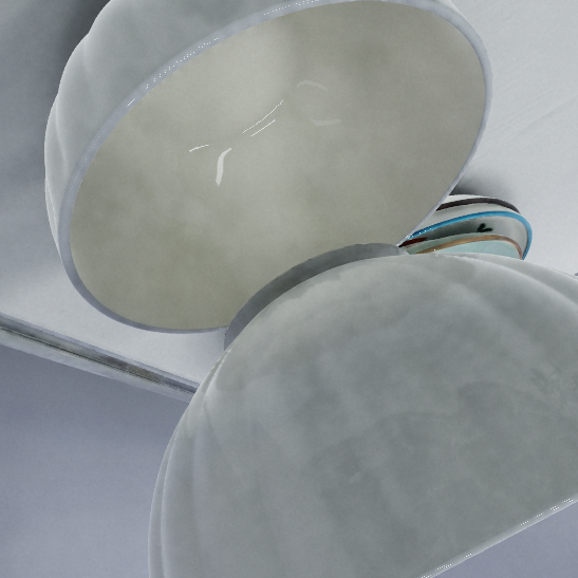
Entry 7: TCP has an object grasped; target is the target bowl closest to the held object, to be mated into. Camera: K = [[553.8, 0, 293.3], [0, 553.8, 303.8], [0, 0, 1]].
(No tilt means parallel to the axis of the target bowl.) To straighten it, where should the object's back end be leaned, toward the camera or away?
It should be leaned away from the camera.

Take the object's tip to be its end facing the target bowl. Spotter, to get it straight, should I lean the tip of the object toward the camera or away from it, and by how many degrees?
Toward the camera, 4°

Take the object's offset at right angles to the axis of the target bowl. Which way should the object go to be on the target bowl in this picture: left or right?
right

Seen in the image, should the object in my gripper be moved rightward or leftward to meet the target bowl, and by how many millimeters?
Rightward, 6.5 mm

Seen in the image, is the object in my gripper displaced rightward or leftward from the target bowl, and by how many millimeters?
Leftward, 6.5 mm

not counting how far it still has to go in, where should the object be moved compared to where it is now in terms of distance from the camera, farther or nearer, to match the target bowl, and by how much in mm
nearer, 8.8 mm

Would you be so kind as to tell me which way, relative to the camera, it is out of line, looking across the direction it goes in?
Away from the camera
